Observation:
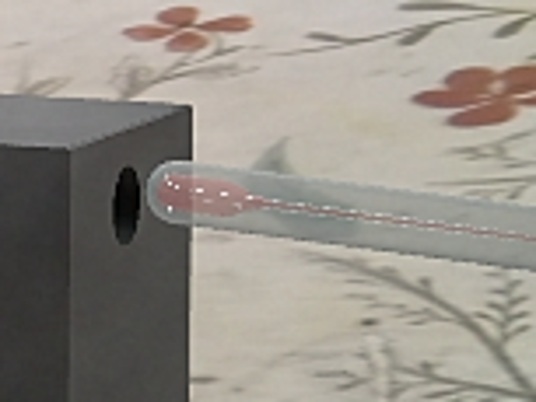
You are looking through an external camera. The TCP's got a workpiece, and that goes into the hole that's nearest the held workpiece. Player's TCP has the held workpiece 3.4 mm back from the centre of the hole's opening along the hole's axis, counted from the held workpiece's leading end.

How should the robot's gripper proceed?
Tilt the workpiece's back end 4 deg toward the top of the picture and 2 deg nearer to the camera, pivoting on its leading end. Move the workpiece 0.16 cm toward the bottom of the picture and 0.48 cm further from the camera. Then slide it straight in.
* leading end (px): (147, 188)
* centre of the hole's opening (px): (126, 205)
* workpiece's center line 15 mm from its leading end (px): (320, 211)
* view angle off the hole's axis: 71 deg
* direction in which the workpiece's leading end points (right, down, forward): [-0.94, -0.12, 0.32]
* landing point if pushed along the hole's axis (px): (108, 186)
